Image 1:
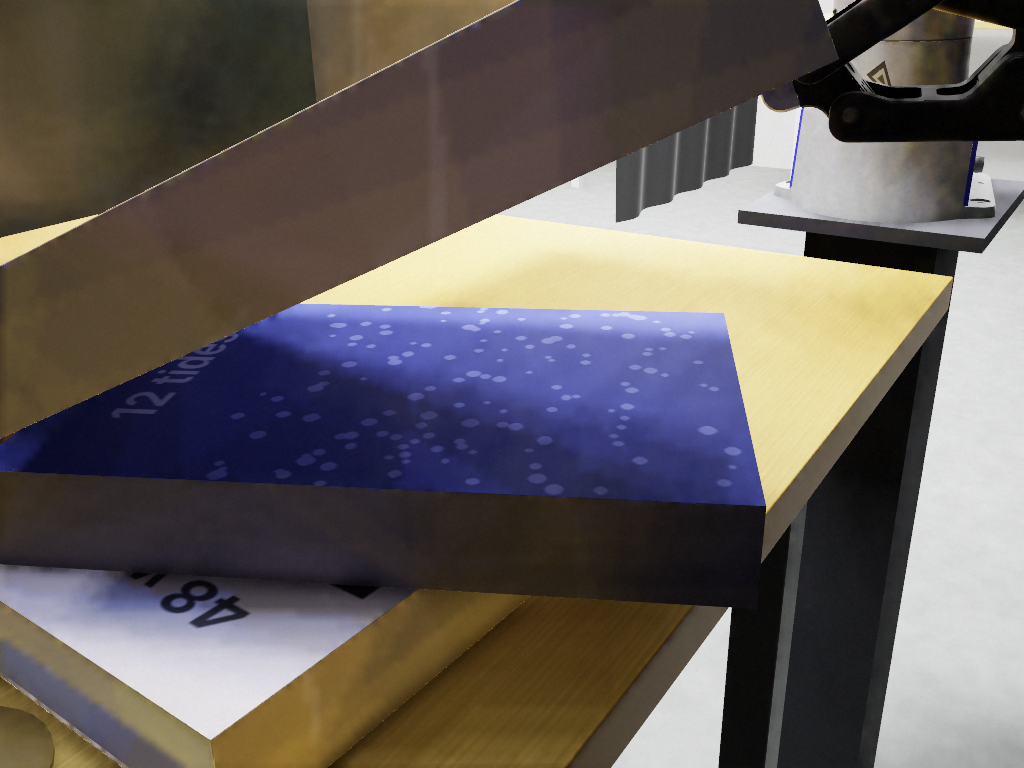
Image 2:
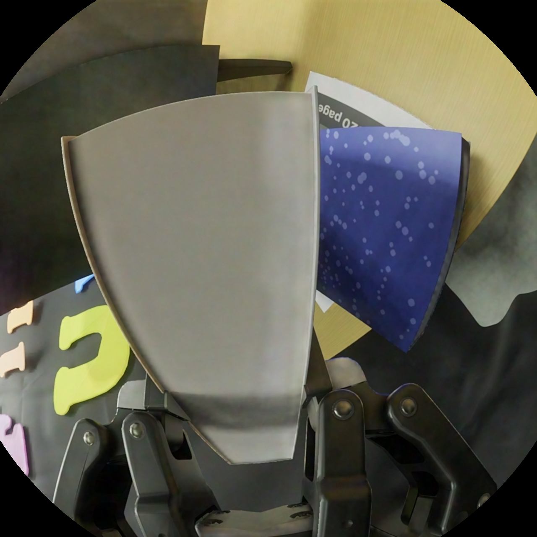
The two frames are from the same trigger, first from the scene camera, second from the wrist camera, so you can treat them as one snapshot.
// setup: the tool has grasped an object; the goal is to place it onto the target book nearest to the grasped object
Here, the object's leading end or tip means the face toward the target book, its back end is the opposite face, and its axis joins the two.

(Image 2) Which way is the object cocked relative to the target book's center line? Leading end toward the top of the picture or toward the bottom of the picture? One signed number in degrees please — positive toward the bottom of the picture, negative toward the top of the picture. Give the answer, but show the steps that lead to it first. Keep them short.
Leading end at (264, 252)
30 mm back along its center line: (227, 256)
If it were straight, that would be at (230, 263)
The difference has a component of 8.0 px toward the top of the picture
At about 1.27 px/mm, that's 8.0 / 1.27 = 6.3 mm
Its back end leans asin(6.3 / 30) = 12° that way, so its leading end points toward the bottom of the picture
So: 12

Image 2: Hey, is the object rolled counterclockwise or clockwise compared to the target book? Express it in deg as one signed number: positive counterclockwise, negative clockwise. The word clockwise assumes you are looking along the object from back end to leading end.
1

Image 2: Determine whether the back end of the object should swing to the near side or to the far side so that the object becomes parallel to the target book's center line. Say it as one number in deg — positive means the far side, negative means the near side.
-22

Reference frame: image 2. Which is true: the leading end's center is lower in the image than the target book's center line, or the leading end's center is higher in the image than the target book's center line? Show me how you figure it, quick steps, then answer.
Leading end at (264, 252), target book at (317, 218)
Gap along the axis ≈ 62.7 mm
Pushed straight on, it lands at (321, 233)
Its miss has a component of 15.9 px toward the bottom of the picture
Scale that way ≈ 1.05 px/mm
Offset = 15.9 / 1.05 = 15.1 mm
So: lower

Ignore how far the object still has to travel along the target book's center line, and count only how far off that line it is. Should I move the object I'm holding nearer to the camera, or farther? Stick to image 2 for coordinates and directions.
I should move it nearer.

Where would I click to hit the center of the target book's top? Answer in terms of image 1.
(408, 378)

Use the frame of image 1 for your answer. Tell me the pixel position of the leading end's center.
(404, 221)

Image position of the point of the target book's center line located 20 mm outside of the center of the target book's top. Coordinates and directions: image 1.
(404, 327)

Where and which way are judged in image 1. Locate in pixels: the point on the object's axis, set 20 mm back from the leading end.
(376, 165)

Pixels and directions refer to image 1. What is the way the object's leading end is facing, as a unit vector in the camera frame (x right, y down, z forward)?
[0.42, 0.86, 0.28]

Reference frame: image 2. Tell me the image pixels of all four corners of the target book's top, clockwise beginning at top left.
(251, 140), (462, 132), (406, 354), (262, 253)

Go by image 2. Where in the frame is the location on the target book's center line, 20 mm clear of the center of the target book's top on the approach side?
(301, 222)

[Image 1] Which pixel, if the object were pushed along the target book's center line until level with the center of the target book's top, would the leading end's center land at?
(415, 393)

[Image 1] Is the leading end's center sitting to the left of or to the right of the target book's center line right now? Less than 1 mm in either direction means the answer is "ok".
right

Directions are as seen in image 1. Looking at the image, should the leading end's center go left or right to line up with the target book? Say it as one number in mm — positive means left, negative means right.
2.4

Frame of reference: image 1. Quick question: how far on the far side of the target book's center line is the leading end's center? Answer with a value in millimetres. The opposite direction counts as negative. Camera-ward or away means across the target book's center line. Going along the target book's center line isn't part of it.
-15.0

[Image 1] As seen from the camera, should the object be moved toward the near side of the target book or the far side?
far
